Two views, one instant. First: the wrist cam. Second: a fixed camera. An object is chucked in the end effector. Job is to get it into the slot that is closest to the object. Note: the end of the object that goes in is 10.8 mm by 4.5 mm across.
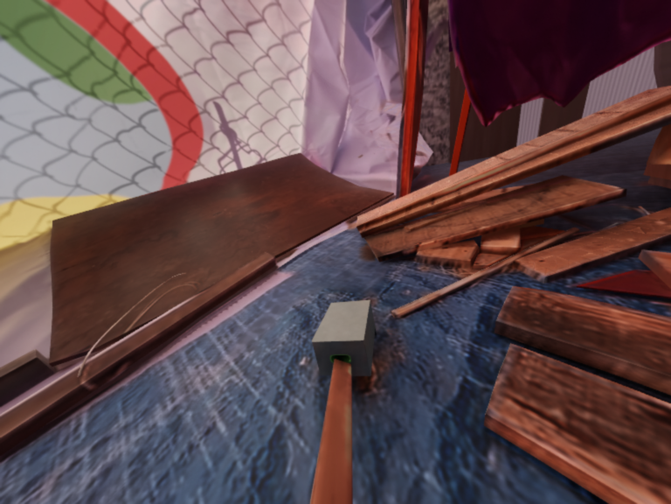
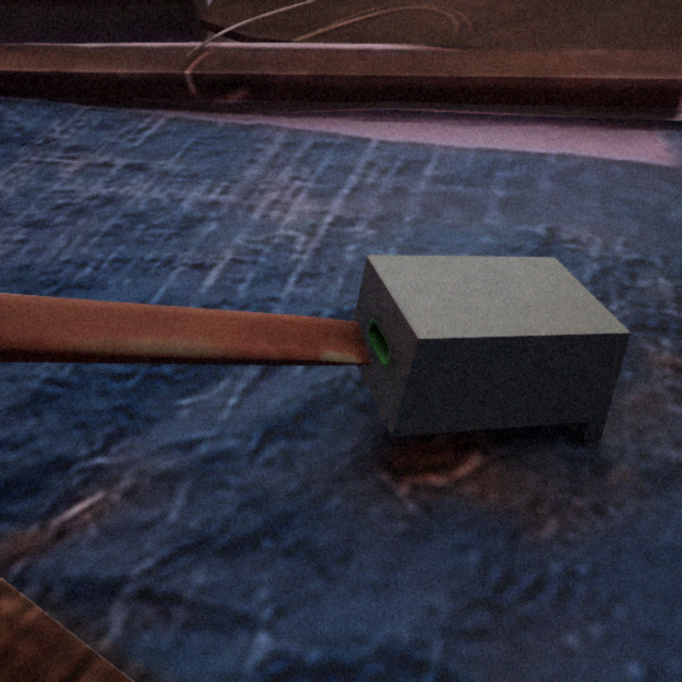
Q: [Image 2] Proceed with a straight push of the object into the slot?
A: No. Tilt the object's rear end 3.6° toward the bottom of the picture and 15.6° away from the viewer, pivoting on its leading end. Roll it 25.3° anticlockwise, as seen from its rear end. Shift the object 0.4 cm away from the viewer. Then guide it straight in.
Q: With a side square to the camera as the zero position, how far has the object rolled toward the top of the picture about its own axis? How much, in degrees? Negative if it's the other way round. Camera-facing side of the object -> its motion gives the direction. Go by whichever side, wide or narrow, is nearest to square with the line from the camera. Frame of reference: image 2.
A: 30.5
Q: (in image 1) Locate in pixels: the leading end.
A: (342, 361)
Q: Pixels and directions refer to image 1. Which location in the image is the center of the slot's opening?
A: (340, 358)
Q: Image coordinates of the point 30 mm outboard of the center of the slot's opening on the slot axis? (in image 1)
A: (327, 403)
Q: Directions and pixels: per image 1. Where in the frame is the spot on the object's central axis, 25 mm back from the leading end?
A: (339, 389)
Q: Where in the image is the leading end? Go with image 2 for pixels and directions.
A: (363, 343)
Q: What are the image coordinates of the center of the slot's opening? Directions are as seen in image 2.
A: (378, 342)
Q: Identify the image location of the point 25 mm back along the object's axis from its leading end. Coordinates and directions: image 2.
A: (261, 338)
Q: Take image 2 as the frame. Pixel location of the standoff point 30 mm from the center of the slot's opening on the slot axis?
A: (245, 346)
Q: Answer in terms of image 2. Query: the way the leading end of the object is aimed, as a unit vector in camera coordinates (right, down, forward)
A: [0.82, 0.04, 0.57]
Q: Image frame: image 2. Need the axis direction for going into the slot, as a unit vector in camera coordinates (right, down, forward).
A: [0.94, -0.03, 0.33]
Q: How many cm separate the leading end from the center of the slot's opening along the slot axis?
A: 0.5 cm
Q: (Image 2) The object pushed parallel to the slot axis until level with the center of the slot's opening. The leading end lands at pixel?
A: (384, 342)
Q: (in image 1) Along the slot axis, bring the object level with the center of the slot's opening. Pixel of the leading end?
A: (344, 356)
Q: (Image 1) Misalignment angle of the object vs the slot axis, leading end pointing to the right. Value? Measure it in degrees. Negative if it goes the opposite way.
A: -4.6
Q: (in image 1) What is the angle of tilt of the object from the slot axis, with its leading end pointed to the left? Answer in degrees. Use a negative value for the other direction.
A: 4.6
